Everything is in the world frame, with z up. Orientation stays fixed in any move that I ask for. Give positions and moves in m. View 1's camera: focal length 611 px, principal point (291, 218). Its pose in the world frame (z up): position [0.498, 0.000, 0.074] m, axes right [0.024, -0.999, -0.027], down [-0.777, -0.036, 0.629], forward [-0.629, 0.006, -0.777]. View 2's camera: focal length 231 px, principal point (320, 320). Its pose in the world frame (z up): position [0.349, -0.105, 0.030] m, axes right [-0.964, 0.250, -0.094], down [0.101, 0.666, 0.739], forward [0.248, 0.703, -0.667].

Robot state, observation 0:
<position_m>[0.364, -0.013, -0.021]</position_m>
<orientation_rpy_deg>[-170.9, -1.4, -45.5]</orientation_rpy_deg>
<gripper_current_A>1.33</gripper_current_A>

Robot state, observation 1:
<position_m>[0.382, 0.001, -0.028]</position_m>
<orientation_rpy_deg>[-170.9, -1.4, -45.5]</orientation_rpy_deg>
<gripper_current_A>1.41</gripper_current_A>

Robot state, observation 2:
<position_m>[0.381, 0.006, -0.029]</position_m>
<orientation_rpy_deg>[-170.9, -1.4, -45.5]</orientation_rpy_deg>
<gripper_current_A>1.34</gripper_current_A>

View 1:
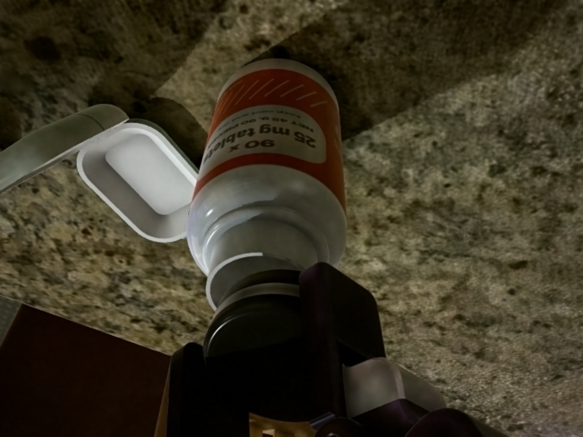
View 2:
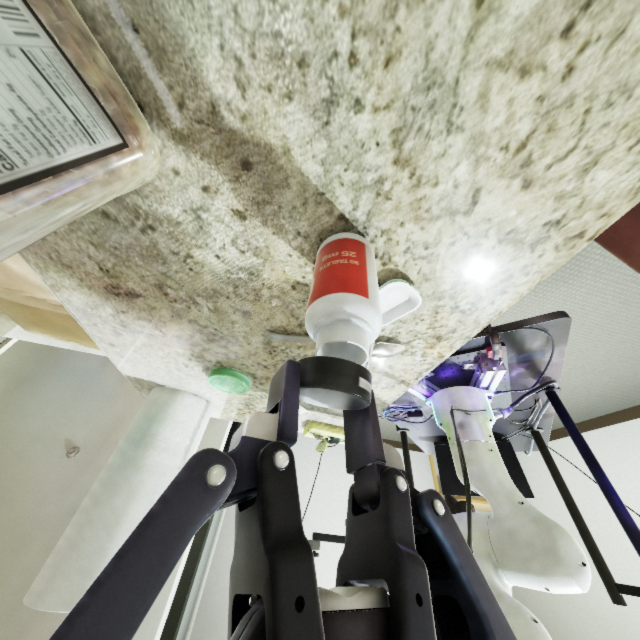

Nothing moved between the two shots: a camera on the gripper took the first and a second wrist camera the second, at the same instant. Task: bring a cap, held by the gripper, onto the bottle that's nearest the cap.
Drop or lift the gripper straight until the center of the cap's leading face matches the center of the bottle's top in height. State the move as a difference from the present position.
[0.000, 0.000, -0.015]
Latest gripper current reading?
1.34 A
